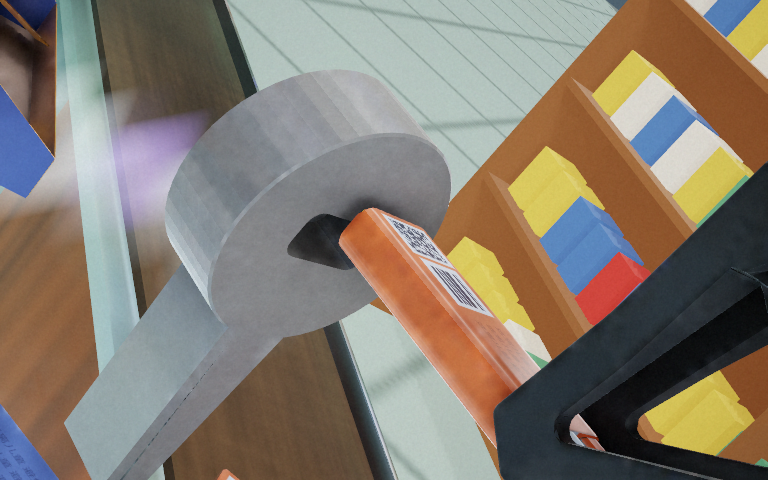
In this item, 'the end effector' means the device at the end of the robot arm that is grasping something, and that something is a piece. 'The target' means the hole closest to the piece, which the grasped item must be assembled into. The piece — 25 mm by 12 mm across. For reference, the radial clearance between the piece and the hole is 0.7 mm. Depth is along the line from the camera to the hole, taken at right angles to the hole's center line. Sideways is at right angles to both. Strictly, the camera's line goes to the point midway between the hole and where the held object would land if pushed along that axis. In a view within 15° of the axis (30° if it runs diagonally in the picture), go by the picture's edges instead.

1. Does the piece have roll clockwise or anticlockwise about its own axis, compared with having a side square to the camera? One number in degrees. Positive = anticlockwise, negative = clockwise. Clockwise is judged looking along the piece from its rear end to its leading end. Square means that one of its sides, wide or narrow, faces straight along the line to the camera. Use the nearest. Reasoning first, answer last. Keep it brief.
Across its leading end, its midline runs from (364,255) to (398,216)
Square to the camera, that would run from (360,252) to (401,219)
So it's rolled about 18° anticlockwise
So: 18

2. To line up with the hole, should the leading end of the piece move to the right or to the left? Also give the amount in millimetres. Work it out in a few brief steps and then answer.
Leading end at (381,235), hole at (335,242)
Gap along the axis ≈ 5.4 mm
Pushed straight in, it lands at (369,220)
Its miss has a component of 40.8 px to the right
Scale that way ≈ 4.35 px/mm
Offset = 40.8 / 4.35 = 9.4 mm
So: 9.4 mm left

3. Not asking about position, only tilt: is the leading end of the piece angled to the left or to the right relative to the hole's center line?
left

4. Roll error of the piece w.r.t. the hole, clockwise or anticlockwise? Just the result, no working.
clockwise

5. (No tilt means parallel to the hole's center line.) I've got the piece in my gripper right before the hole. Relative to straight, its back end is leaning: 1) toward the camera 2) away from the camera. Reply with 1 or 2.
1

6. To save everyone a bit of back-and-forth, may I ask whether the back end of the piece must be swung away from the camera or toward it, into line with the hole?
Away

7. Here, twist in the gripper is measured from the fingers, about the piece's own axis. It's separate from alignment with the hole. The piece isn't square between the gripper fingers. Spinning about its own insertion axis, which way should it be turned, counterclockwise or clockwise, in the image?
counterclockwise

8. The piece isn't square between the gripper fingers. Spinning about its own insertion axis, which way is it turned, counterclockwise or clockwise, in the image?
clockwise
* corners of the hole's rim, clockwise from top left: (317,210), (387,232), (352,272), (280,253)
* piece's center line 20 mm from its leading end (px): (428,294)
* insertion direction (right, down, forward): [-0.51, -0.68, 0.53]
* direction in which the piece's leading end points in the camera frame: [-0.52, -0.64, 0.57]
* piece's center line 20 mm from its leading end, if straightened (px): (427,297)
